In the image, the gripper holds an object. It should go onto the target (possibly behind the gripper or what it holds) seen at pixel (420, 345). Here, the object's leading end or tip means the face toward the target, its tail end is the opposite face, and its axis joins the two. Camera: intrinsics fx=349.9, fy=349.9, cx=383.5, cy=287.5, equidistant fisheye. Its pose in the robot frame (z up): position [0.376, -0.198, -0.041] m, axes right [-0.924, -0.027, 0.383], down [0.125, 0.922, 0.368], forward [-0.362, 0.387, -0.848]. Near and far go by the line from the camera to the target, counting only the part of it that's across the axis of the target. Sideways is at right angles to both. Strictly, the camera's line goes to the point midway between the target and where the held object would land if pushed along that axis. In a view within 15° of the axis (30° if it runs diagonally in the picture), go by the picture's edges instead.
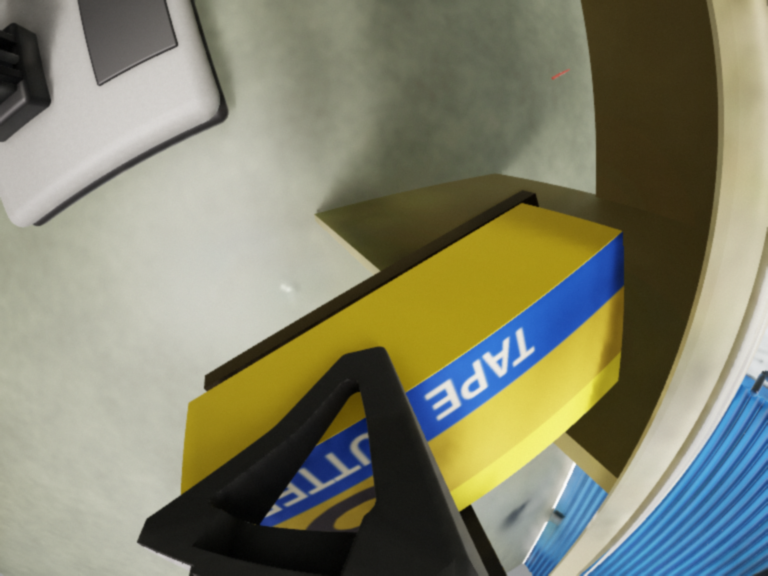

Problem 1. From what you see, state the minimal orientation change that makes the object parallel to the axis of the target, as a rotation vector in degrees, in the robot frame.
[-1, -1, 0]
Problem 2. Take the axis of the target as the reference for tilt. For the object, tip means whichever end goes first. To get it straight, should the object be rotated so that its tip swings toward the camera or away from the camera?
Toward the camera
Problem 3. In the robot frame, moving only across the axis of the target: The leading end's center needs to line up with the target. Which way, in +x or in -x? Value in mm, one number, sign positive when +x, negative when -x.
-15.5
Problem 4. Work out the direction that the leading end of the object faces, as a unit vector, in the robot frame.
[-0.02, 0.02, -1.00]
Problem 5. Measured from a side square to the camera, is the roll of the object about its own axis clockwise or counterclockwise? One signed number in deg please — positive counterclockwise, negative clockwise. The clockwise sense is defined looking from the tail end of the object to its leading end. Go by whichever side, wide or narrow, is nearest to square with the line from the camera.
-7
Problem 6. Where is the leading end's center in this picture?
[400, 369]
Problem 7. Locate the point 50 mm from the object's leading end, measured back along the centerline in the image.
[458, 441]
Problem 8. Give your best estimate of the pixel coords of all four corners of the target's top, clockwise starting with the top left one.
[204, 387], [543, 188], [559, 309], [302, 478]
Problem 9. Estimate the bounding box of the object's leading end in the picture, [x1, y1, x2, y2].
[188, 203, 546, 495]
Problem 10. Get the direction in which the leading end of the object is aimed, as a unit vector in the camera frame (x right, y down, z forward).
[-0.37, -0.35, 0.86]
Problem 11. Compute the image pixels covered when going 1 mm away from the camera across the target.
1.5
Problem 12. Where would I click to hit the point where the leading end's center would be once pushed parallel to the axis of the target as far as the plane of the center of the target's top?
[391, 357]
